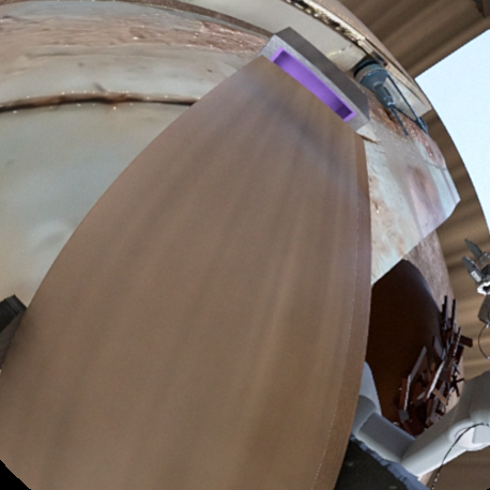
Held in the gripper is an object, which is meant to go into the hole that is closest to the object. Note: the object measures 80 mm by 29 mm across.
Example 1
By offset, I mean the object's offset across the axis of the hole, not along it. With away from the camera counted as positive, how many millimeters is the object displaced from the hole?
-14 mm
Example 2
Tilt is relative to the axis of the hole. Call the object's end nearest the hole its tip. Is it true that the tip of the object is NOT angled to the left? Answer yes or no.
no
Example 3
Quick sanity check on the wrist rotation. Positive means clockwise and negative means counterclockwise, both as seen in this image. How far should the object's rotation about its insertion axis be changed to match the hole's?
2°
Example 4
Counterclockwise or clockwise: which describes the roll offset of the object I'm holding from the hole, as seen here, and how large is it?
Counterclockwise, 2°.
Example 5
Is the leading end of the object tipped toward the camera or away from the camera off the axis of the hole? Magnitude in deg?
Away, 4°
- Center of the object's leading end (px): (301, 112)
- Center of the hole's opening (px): (308, 91)
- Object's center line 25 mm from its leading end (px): (295, 130)
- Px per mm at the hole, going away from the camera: 1.0
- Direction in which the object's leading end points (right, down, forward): [0.27, -0.75, 0.60]
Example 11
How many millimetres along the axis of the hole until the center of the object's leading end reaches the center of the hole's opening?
Unclear from this far: roughly 57 to 80 mm. A closer look would help.
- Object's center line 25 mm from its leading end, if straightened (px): (293, 131)
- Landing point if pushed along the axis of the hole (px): (315, 78)
